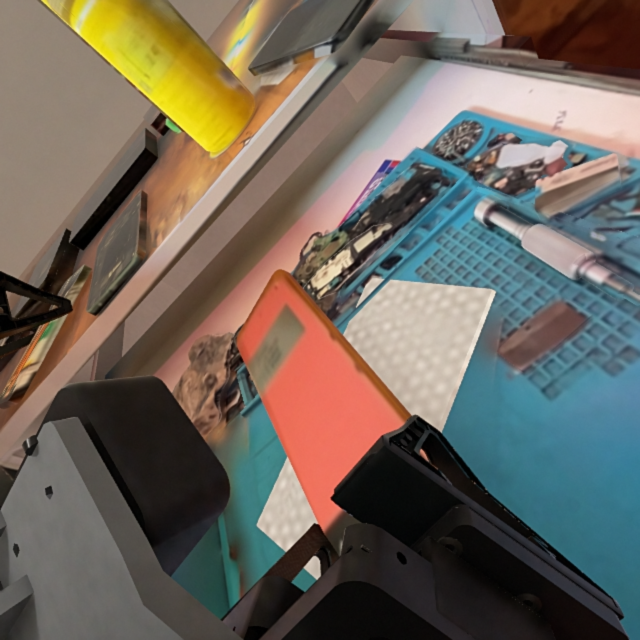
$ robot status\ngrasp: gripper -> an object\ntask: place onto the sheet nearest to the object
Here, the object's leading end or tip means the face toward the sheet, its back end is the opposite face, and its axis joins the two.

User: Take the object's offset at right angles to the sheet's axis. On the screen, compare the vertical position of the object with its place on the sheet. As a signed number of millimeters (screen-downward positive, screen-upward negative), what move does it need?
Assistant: -8.0 mm
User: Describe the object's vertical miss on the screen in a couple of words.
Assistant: Too far down
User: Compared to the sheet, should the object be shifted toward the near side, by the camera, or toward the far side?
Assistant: Toward the near side, 3.6 mm.
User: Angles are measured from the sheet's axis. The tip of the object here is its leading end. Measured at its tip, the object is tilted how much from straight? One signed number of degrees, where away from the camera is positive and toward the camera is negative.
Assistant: +5°
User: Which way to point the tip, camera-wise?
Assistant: Toward the camera.
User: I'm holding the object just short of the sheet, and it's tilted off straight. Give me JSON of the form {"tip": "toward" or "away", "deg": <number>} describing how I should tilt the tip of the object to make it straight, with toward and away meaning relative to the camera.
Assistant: {"tip": "toward", "deg": 5}
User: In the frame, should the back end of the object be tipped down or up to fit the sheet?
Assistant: up
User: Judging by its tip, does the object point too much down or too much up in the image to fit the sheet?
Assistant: up
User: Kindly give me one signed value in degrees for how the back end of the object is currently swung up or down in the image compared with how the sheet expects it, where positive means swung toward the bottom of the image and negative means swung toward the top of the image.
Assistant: +16°
